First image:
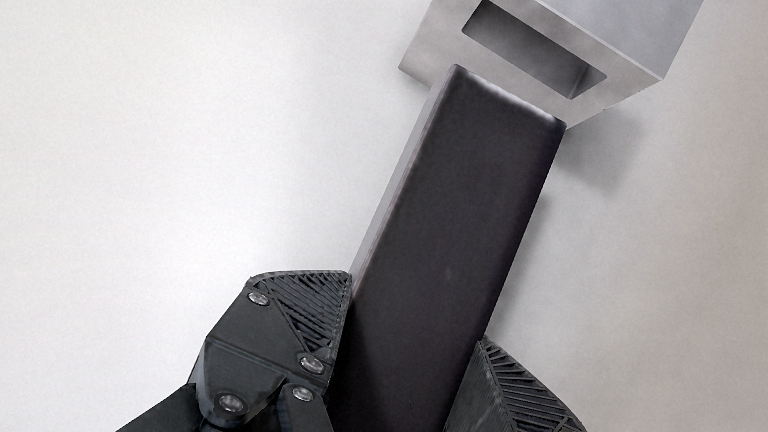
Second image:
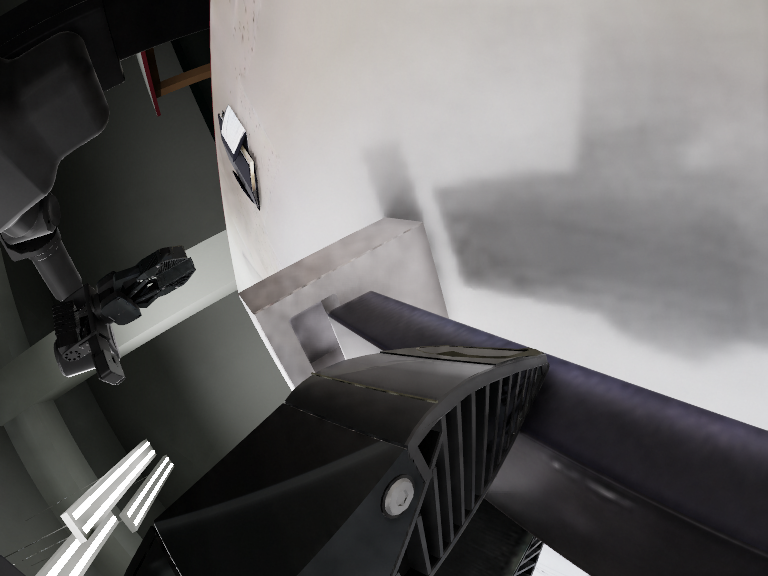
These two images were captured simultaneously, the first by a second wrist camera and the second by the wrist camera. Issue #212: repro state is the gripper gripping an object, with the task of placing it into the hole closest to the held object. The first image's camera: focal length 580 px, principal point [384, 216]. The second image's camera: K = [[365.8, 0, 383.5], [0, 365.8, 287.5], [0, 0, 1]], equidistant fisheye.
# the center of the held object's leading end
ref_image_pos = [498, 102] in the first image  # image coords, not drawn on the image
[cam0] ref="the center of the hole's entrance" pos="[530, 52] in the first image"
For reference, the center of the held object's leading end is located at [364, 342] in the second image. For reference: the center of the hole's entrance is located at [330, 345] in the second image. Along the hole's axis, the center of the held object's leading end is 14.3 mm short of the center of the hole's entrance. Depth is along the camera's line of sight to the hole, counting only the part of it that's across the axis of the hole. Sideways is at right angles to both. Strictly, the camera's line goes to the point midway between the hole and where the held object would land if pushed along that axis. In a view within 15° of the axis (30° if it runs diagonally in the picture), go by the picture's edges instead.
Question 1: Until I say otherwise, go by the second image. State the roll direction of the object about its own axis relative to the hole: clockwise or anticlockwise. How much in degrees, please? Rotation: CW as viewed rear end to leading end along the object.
Clockwise, 3°
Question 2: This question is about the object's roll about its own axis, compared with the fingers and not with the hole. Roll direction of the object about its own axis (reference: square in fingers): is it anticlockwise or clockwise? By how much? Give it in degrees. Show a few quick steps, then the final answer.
Across its leading end, its midline runs from [342, 354] to [385, 330]
Square in the fingers, that would run from [343, 356] to [385, 328]
So it's rolled about 5° clockwise
Answer: Clockwise, 5°
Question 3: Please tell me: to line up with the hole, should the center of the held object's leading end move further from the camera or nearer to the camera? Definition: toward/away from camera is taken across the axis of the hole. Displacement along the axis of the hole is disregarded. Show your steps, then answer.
The second image: leading end at [364, 342], hole at [330, 345]
The first image: leading end at [498, 102], hole at [530, 52]
Let g be the gap along the axis, d the offset away from the second image's camera, and s the offset downward in the second image
s ≈ -10.5 mm
In the second image it looks 10.5 mm out along the axis: 0.54 g + 0.84 d + 0.05 s = 10.5
In the first image it looks 17.9 mm out along the axis: 0.87 g + 0.12 d - 0.47 s = 17.9
Solving: g = 14.4 mm, d = 3.9 mm
Answer: Nearer
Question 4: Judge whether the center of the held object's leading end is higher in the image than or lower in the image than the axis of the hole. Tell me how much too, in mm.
Higher, 10.5 mm
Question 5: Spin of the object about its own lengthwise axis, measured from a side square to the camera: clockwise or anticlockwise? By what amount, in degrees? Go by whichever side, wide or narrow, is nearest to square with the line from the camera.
Clockwise, 32°
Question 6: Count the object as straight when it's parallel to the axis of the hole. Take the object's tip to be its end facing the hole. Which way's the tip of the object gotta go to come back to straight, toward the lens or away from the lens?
Toward
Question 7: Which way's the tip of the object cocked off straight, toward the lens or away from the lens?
Away
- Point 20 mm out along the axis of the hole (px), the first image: [500, 106]
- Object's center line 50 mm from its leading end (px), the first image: [438, 242]
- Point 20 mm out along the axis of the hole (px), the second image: [350, 362]
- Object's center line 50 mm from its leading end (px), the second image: [432, 385]
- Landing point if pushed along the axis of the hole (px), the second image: [349, 331]
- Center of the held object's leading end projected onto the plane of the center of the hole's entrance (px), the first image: [518, 66]
